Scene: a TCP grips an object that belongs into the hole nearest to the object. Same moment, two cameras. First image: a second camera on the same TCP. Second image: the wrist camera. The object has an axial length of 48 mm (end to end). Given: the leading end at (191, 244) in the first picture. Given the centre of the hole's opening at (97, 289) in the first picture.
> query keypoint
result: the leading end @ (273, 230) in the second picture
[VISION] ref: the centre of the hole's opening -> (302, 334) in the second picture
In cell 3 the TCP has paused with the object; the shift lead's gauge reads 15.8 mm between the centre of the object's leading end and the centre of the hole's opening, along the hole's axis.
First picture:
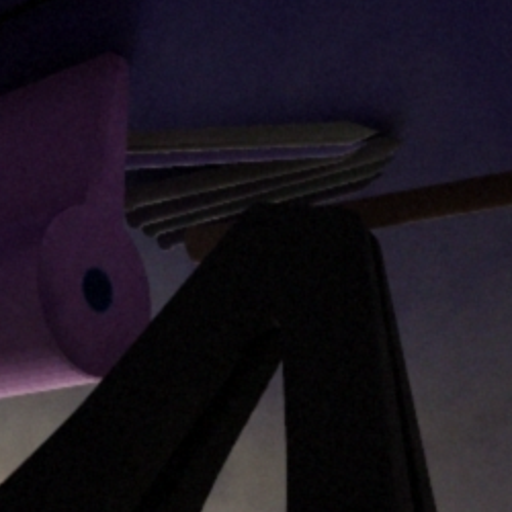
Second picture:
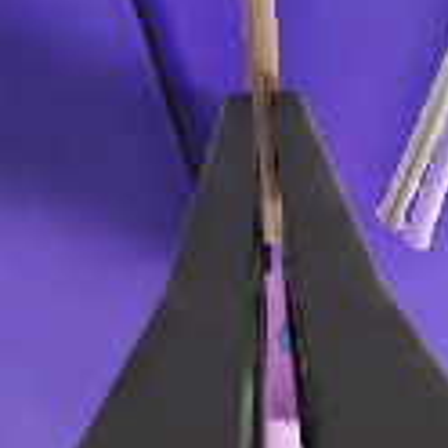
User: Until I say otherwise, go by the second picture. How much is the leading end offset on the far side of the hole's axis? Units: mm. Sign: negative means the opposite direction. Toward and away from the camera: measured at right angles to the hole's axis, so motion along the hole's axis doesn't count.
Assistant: 3.0
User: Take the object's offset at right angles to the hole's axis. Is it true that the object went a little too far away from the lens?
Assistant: Yes
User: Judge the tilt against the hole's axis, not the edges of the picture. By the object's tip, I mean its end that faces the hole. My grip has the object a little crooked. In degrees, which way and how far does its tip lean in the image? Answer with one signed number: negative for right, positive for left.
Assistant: 9°
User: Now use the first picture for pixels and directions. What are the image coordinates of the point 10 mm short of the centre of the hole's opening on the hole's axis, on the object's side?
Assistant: (156, 276)
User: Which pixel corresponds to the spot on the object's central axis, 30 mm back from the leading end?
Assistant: (425, 203)
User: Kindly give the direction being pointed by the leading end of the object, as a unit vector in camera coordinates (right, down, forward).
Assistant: [-0.88, 0.19, 0.43]
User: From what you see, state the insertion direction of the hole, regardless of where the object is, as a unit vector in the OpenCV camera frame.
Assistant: [-0.81, 0.24, 0.54]
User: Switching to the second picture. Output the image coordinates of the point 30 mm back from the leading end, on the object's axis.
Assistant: (259, 33)
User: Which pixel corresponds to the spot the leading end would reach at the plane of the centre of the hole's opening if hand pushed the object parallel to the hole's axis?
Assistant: (296, 316)
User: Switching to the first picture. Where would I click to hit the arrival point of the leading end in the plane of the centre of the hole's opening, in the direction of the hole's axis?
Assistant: (97, 268)
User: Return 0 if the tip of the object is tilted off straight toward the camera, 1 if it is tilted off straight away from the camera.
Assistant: 0
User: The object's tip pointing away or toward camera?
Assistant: toward
